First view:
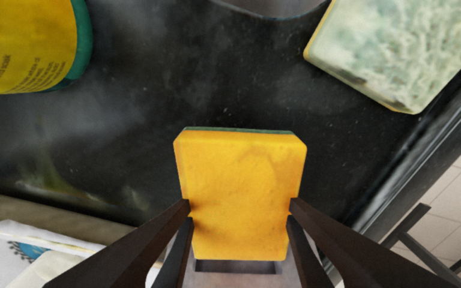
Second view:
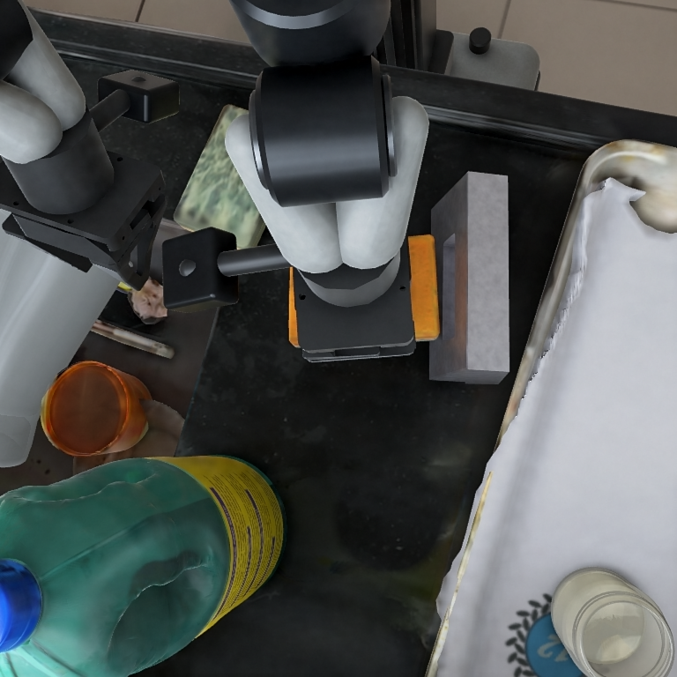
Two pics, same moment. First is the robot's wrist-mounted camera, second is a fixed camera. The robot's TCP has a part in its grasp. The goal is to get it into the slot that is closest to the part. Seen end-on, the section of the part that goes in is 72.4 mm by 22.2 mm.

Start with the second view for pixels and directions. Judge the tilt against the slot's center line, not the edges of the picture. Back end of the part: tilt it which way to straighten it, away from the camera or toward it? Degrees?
Toward the camera, 14°
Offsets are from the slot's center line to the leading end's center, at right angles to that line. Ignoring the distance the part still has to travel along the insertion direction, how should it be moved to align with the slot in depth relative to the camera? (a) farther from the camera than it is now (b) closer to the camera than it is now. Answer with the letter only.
b
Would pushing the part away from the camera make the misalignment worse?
Yes
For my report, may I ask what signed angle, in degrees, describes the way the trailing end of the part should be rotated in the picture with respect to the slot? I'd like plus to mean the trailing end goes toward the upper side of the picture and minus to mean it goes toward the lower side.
+8°
